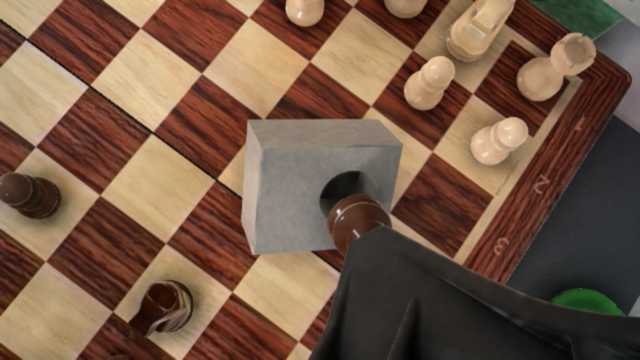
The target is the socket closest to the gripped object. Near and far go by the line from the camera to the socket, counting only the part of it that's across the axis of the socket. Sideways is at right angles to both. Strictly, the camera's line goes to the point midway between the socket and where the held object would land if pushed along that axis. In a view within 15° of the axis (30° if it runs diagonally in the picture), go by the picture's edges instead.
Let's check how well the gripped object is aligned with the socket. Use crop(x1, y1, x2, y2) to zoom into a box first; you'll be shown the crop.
crop(300, 140, 420, 260)
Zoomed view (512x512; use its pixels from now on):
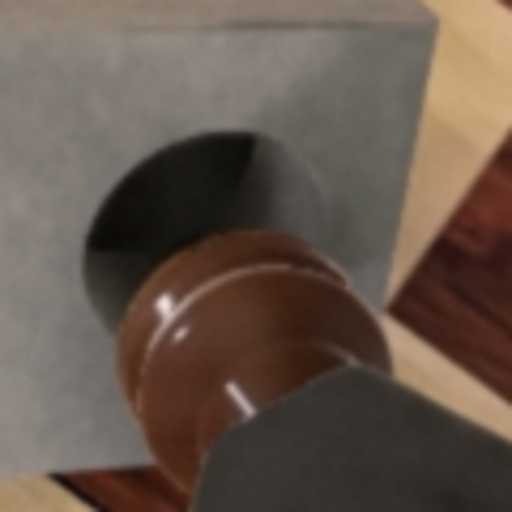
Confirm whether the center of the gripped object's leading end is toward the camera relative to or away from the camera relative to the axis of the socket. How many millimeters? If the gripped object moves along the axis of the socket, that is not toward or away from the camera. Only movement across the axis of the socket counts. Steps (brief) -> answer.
Leading end at (238, 345), socket at (208, 248)
Gap along the axis ≈ 10.5 mm
Pushed straight in, it lands at (188, 268)
Its miss has a component of 5.4 px away from the camera
Scale that way ≈ 11.3 px/mm
Offset = 5.4 / 11.3 = 0.5 mm
=> 0.5 mm away
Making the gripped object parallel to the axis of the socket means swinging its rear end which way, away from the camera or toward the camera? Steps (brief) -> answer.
Leading end at (238, 345)
10 mm back along its center line: (282, 415)
If it were straight, that would be at (290, 426)
The difference has a component of 12.7 px toward the camera
At about 11.88 px/mm, that's 12.7 / 11.88 = 1.1 mm
Its rear end leans asin(1.1 / 10) = 6° that way, so its leading end points away from the camera
=> away
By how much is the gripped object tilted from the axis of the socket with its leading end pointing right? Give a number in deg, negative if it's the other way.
0
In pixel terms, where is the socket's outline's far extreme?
(265, 335)
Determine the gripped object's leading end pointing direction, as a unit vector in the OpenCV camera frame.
[-0.23, -0.39, 0.89]
